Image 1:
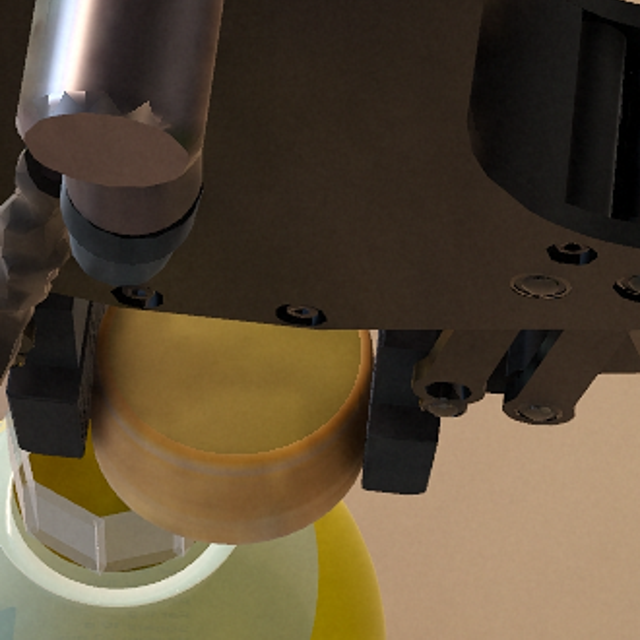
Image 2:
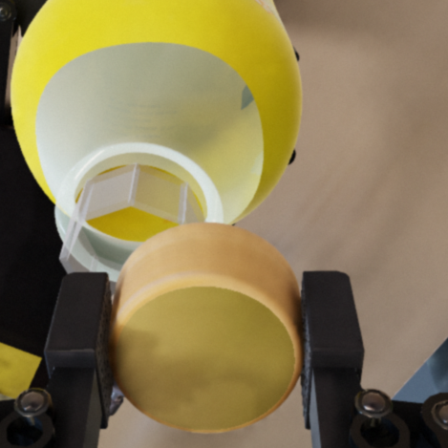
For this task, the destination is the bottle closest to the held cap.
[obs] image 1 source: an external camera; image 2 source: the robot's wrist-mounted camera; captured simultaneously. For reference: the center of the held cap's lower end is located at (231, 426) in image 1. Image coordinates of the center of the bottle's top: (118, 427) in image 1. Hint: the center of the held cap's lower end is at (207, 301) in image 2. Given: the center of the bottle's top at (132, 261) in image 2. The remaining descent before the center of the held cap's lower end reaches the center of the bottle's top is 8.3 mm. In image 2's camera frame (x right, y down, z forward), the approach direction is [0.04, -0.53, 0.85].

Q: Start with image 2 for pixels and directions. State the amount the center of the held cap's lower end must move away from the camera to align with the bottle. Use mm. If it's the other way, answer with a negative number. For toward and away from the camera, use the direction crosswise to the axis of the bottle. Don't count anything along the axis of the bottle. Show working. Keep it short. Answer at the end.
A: Image 2: leading end at (207, 301), bottle at (132, 261)
Image 1: leading end at (231, 426), bottle at (118, 427)
Let g be the gap along the axis, d the offset away from image 2's camera, and s the offset to the right in image 2
s ≈ 13.4 mm
In image 2 it looks 5.0 mm out along the axis: 0.6 g + 0.8 d - 0.06 s = 5.0
In image 1 it looks -0.3 mm out along the axis: 0.46 g - 0.86 d - 0.24 s = -0.3
Solving: g = 8.3 mm, d = 1.0 mm
=> -1.0

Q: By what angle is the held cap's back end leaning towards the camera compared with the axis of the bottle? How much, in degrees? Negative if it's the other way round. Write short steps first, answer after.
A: Leading end at (207, 301)
10 mm back along its center line: (205, 337)
If it were straight, that would be at (206, 341)
The difference has a component of 3.9 px nearer to the camera
At about 4.77 px/mm, that's 3.9 / 4.77 = 0.8 mm
Its back end leans asin(0.8 / 10) = 5° that way, so its leading end points further from the camera
=> +5

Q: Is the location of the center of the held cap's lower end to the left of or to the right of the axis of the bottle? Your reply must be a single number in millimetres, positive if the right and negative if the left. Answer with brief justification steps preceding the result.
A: Leading end at (207, 301), bottle at (132, 261)
Gap along the axis ≈ 8.3 mm
Pushed straight on, it lands at (207, 272)
Its miss has a component of 75.6 px to the right
Scale that way ≈ 5.63 px/mm
Offset = 75.6 / 5.63 = 13.4 mm
=> +13.4
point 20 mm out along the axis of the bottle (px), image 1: (116, 344)
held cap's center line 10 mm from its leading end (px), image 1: (233, 378)
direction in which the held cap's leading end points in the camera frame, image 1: [-0.12, 0.56, 0.82]
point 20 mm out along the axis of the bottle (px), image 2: (121, 336)
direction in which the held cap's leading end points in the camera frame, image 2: [0.04, -0.46, 0.89]
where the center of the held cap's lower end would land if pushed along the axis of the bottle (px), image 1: (230, 459)

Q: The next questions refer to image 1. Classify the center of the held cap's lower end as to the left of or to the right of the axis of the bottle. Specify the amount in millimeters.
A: right, 12.8 mm

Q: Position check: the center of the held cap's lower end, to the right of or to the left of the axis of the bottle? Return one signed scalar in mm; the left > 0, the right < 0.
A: -12.8
